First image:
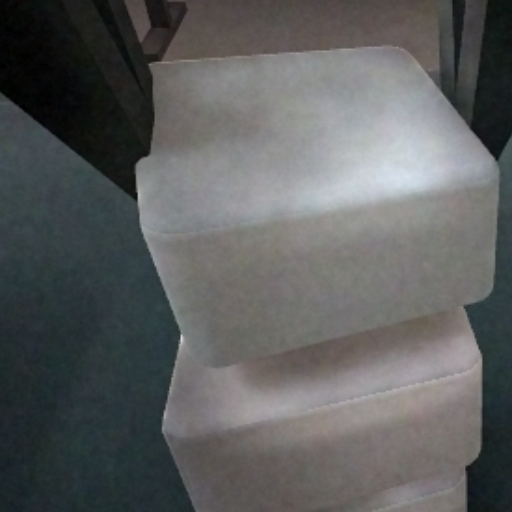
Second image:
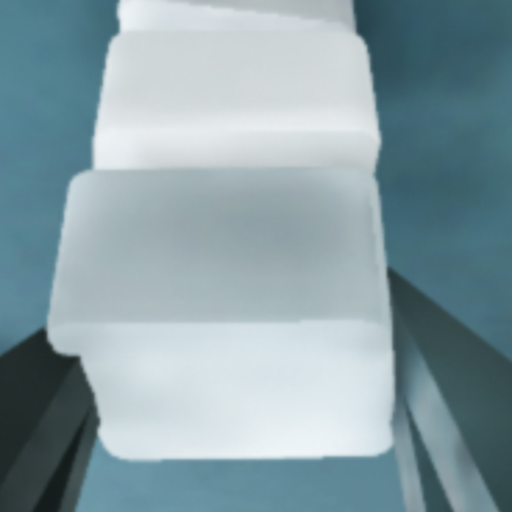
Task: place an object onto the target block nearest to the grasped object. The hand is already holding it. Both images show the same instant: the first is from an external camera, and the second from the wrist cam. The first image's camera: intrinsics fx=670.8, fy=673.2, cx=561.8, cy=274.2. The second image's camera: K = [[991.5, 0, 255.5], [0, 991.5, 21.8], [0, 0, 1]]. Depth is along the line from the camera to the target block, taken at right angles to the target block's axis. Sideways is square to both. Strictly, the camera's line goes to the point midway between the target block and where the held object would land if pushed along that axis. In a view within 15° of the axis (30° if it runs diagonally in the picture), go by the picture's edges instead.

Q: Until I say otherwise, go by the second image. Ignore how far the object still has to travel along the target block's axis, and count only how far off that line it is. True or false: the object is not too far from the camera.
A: True
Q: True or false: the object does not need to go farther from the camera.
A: False
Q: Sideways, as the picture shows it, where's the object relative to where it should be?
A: Too far right
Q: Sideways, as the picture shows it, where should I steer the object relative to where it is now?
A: Further left
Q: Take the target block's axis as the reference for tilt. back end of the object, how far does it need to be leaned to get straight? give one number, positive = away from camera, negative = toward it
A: -6°
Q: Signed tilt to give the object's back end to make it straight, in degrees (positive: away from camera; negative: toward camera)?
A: -6°
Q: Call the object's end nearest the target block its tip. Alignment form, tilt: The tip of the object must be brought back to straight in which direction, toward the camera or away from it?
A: The tip must be brought back 6° away from the camera.
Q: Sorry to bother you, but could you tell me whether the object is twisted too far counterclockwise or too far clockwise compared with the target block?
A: Counterclockwise
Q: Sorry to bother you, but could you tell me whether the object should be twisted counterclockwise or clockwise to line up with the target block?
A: Clockwise
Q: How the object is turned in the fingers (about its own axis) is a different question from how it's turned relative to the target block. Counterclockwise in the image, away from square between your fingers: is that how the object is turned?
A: Yes
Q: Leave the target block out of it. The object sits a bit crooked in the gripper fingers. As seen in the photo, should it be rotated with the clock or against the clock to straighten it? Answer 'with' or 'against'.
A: with
